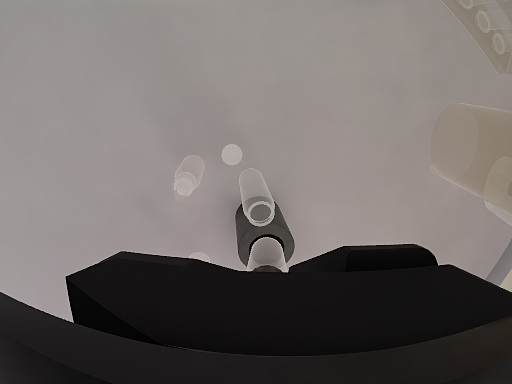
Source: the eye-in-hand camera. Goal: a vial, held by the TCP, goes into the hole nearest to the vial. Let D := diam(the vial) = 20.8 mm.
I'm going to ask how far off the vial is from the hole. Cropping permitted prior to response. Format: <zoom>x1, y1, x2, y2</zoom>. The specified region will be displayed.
<zoom>200, 200, 320, 320</zoom>
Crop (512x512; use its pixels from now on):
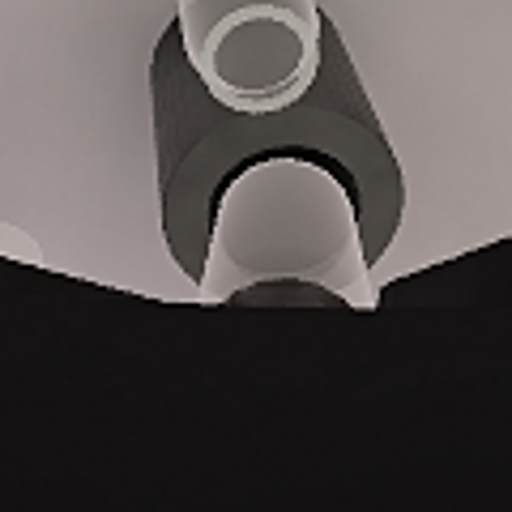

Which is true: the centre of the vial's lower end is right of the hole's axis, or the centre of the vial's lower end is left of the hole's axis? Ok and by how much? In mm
0 mm

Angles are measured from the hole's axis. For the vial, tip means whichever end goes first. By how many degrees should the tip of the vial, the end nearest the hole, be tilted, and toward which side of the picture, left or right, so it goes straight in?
4° to the left

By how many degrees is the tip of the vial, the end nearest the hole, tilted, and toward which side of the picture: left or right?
4° to the right

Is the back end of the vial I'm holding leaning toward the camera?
Yes.

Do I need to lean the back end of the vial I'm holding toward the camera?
No.
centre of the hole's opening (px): [284, 212]
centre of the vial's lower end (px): [285, 222]
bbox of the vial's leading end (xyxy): [218, 157, 352, 285]
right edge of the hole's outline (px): [360, 192]
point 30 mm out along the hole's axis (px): [316, 332]
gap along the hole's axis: 4 mm
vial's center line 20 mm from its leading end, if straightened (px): [305, 301]
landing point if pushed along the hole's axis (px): [282, 210]
